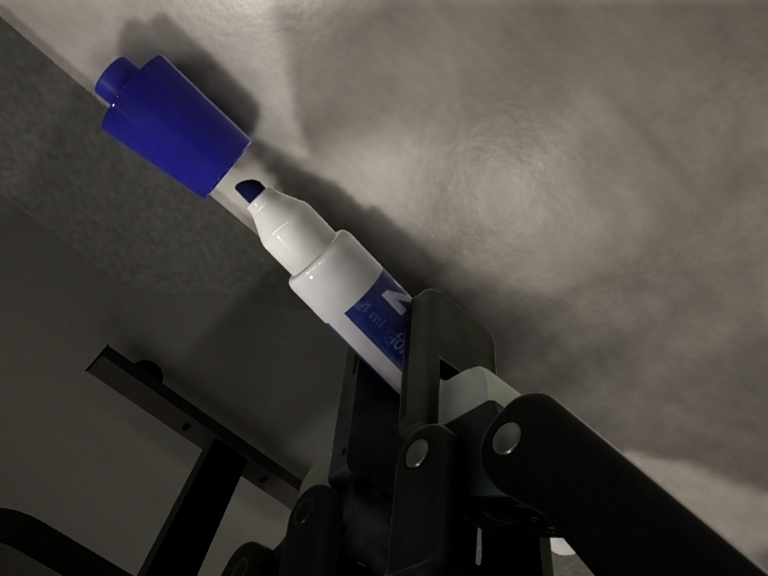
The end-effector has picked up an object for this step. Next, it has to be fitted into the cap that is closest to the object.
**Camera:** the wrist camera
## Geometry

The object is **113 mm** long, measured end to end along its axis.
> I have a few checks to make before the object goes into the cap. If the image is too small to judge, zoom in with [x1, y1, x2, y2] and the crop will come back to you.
[140, 70, 380, 310]
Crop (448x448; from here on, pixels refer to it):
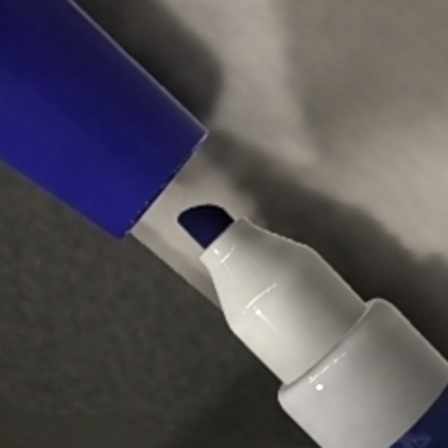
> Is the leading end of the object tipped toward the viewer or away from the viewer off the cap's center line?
away
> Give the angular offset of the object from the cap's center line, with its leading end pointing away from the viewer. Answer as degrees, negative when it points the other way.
+3
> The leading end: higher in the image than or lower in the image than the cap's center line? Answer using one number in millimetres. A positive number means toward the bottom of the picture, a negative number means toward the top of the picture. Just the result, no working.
+0.6
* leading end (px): (184, 209)
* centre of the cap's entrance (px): (164, 186)
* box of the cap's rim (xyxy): [126, 138, 203, 234]
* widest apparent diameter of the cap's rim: 123 px
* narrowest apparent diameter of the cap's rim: 3 px
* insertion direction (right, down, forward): [-0.75, -0.61, -0.27]
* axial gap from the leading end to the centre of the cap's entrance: 3.2 mm
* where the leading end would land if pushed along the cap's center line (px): (161, 190)
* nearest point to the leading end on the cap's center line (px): (188, 205)
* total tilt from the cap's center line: 8°
